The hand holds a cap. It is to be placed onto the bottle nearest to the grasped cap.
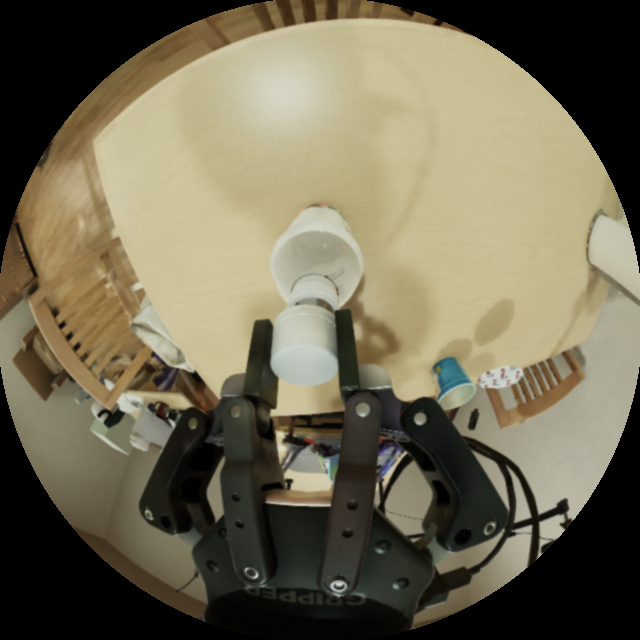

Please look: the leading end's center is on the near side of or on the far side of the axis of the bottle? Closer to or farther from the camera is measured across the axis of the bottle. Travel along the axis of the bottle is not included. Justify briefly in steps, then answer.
Leading end at (307,330), bottle at (312,316)
Gap along the axis ≈ 2.1 mm
Pushed straight on, it lands at (307,327)
Its miss has a component of 11.1 px to the far side
Scale that way ≈ 1.64 px/mm
Offset = 11.1 / 1.64 = 6.8 mm
Final answer: Far side

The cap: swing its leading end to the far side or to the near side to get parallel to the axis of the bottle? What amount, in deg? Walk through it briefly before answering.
If it were straight, the cap would be seen about 39° from end-on
It's seen about 45° from end-on
Its tail end leans 45 - 39 = 6° to the far side, so its leading end points to the near side
Final answer: Far side, 6°
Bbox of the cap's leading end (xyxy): [274, 303, 340, 351]
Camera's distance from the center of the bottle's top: 10.7 cm
